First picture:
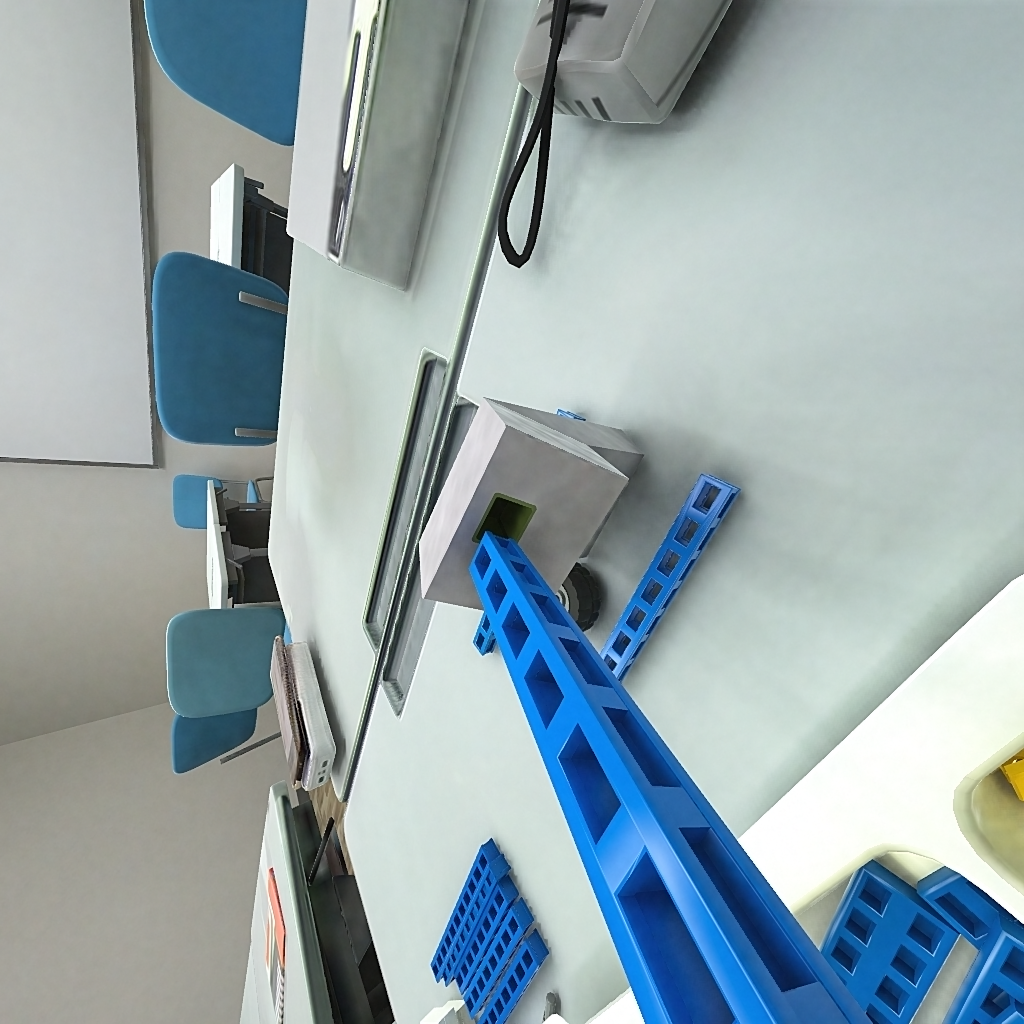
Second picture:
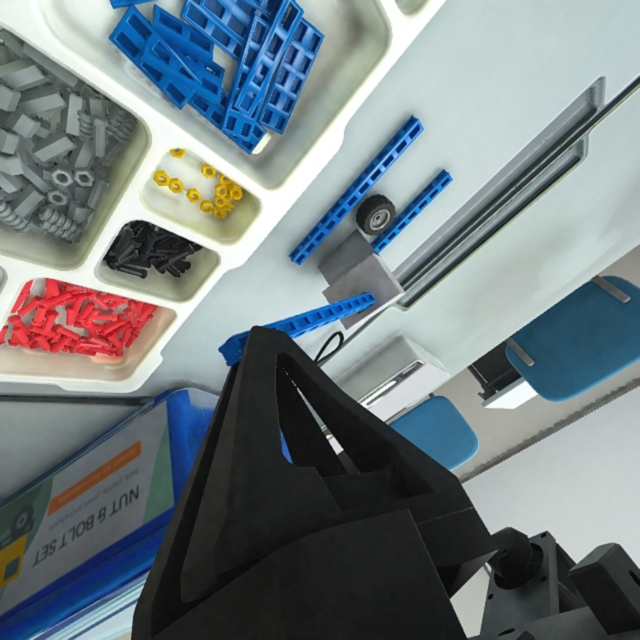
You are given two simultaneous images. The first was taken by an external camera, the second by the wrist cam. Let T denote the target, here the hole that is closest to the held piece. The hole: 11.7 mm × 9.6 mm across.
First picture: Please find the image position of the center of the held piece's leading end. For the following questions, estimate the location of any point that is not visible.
[492, 554]
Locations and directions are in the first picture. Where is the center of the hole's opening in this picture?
[504, 523]
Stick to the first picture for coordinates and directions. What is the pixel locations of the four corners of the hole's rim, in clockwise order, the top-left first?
[496, 496], [533, 509], [511, 549], [475, 538]
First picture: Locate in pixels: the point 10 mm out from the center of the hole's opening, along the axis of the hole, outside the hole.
[515, 548]
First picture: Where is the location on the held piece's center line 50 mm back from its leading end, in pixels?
[604, 758]
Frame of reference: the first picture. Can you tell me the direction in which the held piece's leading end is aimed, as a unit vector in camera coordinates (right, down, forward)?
[-0.28, -0.32, 0.90]
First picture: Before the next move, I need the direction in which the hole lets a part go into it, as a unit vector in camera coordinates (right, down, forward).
[-0.24, -0.48, 0.84]
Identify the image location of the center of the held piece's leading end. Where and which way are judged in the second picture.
[367, 299]
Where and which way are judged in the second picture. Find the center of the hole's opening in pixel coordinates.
[361, 302]
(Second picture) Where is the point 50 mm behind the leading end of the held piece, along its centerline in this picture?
[334, 312]
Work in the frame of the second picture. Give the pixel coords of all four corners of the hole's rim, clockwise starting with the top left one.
[351, 301], [364, 292], [371, 303], [358, 313]
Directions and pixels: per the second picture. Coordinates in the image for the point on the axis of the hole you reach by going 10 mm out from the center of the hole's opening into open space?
[357, 303]
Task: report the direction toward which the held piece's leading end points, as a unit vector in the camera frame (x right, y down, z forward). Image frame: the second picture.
[0.50, -0.19, 0.84]
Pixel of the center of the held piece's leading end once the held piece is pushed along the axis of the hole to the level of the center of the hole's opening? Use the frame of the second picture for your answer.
[369, 299]
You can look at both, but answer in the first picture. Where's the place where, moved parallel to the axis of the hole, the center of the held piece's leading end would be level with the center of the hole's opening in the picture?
[488, 542]
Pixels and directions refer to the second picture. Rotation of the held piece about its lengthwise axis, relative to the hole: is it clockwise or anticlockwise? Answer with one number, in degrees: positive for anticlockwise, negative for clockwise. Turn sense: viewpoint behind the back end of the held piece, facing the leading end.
-0.9
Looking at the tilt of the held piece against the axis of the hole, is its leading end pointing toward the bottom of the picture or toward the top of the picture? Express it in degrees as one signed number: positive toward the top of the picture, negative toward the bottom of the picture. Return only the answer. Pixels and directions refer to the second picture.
6.8
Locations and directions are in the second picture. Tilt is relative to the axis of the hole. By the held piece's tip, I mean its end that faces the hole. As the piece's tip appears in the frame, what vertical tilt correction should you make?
Tip tilted down
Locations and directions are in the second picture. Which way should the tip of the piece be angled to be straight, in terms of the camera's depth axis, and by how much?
Away from the camera, 7.4°
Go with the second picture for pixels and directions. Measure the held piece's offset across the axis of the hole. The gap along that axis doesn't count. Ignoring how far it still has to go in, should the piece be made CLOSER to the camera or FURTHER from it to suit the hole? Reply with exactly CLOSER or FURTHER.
FURTHER
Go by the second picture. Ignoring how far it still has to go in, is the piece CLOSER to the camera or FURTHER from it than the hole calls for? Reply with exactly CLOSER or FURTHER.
CLOSER
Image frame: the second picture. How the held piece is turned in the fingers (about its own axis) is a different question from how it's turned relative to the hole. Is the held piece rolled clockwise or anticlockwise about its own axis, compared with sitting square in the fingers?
clockwise
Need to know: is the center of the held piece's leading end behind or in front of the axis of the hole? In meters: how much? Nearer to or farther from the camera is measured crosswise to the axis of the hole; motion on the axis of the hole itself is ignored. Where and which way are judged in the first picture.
behind, 0.0033 m
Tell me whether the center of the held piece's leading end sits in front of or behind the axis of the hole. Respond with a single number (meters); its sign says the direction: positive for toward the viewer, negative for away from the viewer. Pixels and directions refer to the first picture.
-0.0033
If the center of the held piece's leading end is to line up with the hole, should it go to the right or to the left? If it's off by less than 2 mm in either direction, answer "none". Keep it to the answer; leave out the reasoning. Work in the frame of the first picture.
right
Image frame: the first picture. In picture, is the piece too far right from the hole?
No
